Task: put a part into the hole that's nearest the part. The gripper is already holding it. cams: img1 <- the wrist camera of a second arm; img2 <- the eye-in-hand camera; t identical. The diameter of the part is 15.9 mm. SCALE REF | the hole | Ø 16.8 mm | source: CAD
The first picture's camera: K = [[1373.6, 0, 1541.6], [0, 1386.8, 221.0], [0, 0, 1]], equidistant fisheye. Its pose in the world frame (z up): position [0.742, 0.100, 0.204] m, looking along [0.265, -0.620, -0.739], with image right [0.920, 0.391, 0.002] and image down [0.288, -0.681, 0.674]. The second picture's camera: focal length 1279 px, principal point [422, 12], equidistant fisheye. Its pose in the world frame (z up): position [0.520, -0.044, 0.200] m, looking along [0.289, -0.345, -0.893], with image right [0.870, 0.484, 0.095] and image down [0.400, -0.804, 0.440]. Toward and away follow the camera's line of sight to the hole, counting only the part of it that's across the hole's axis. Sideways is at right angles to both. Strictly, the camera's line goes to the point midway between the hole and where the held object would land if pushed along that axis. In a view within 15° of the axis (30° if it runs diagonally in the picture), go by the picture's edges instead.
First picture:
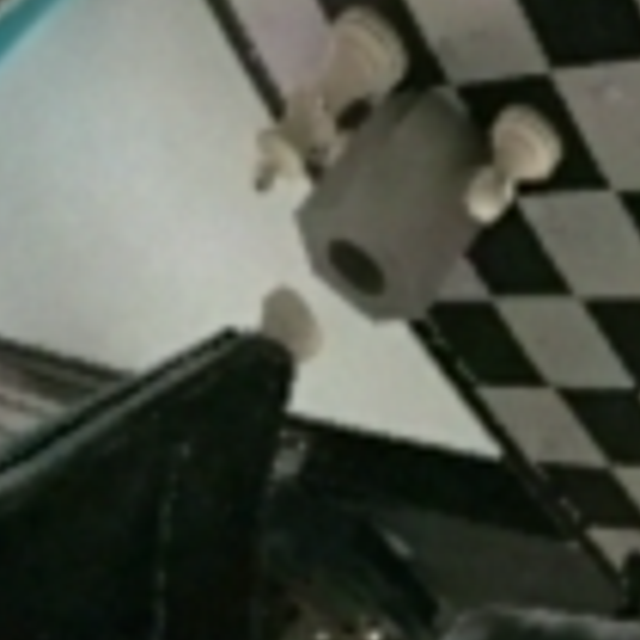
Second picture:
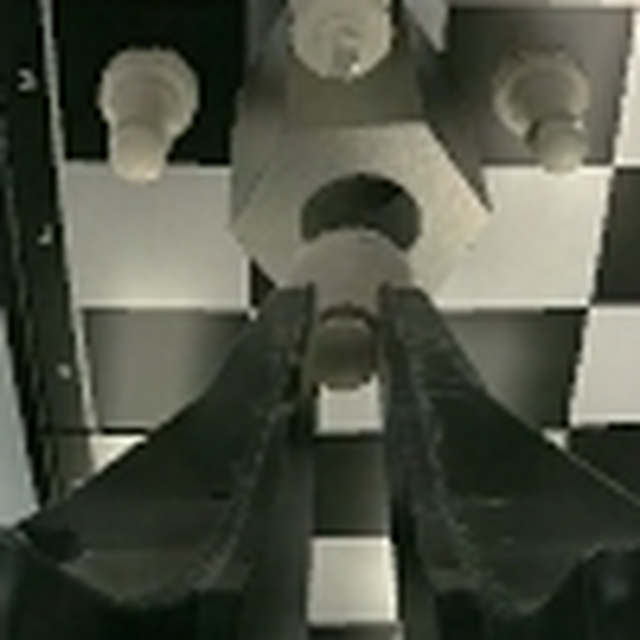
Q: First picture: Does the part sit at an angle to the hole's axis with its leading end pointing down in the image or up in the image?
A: Down
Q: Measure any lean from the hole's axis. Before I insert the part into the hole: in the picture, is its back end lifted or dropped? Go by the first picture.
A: Lifted
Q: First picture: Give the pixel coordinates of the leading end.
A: [299, 319]
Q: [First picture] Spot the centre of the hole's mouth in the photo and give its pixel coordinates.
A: [356, 267]
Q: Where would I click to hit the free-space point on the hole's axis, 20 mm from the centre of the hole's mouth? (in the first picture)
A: [308, 338]
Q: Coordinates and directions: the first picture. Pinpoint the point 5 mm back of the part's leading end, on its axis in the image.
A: [282, 331]
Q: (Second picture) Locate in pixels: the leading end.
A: [352, 286]
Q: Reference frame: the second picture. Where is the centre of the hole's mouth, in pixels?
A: [360, 224]
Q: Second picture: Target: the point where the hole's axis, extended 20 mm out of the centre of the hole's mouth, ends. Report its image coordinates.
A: [369, 316]
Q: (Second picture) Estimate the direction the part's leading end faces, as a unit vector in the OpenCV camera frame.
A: [0.00, -0.17, 0.98]
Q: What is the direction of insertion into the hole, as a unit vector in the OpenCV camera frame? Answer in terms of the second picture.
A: [-0.09, -0.44, 0.89]
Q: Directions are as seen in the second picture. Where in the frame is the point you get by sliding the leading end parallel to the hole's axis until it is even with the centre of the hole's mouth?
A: [345, 204]
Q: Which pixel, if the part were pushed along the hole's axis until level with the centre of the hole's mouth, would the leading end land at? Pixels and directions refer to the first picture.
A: [342, 256]
